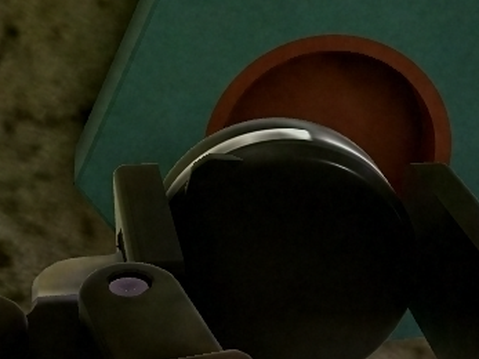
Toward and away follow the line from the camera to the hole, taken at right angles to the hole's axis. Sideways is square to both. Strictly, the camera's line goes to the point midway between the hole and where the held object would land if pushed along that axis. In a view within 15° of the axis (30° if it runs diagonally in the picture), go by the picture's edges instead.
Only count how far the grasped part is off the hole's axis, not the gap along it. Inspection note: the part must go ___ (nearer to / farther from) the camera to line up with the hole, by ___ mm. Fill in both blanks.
Farther from, 9 mm
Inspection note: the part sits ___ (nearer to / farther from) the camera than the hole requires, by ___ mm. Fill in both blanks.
Nearer to, 9 mm
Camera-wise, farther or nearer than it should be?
Nearer
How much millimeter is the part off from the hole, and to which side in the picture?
15 mm to the left
